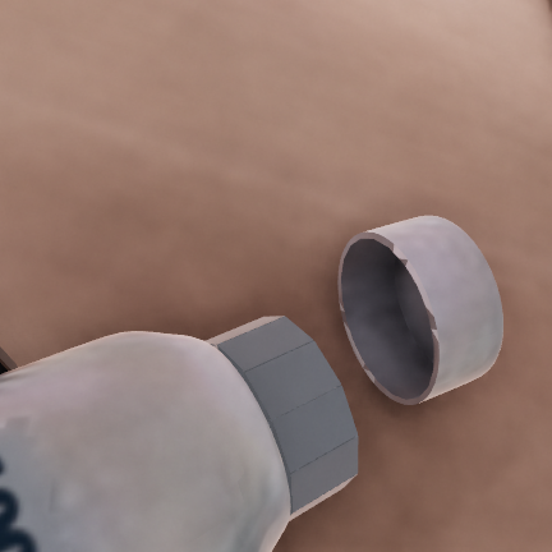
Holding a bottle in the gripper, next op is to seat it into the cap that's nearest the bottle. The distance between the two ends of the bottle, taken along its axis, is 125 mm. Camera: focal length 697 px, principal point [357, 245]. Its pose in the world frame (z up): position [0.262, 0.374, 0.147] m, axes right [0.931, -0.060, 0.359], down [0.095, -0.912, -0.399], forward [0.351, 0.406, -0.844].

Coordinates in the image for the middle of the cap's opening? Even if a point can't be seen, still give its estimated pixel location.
[383, 319]

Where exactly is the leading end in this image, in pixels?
[302, 400]

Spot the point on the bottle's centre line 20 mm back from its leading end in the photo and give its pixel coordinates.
[202, 452]

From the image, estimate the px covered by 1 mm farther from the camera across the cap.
2.3

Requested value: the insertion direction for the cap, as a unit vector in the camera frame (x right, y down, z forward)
[0.85, -0.24, 0.47]

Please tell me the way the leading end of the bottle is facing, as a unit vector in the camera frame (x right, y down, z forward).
[0.78, -0.31, 0.54]

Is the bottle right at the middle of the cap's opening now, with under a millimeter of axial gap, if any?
No

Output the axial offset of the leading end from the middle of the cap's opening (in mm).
25.3

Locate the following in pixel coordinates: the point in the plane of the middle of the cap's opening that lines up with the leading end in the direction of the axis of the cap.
[417, 356]

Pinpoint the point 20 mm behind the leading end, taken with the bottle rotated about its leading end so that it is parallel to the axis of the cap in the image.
[196, 442]

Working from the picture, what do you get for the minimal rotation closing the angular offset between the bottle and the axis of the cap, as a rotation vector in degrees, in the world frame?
[1, -3, -6]

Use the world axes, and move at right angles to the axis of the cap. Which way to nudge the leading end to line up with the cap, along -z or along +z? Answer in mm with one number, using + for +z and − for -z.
-6.6

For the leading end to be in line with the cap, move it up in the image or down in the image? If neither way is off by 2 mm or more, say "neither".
Up

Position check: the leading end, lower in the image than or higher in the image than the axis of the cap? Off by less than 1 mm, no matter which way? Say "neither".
Lower

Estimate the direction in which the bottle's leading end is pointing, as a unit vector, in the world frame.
[0.89, 0.45, -0.05]

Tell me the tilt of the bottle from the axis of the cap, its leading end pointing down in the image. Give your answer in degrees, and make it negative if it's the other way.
-5

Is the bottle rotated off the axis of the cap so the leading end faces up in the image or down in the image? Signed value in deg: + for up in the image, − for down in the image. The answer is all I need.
+5

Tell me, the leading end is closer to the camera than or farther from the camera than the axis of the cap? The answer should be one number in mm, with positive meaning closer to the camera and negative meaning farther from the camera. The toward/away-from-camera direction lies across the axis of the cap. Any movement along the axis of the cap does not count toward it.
+7.9

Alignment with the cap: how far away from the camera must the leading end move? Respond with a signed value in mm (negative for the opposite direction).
+7.9

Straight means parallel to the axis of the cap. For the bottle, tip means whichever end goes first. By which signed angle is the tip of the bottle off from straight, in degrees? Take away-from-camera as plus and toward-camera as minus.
+4°

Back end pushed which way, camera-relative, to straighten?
Away from the camera.

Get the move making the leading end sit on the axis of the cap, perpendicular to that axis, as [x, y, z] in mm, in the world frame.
[-3.6, 9.7, -6.6]
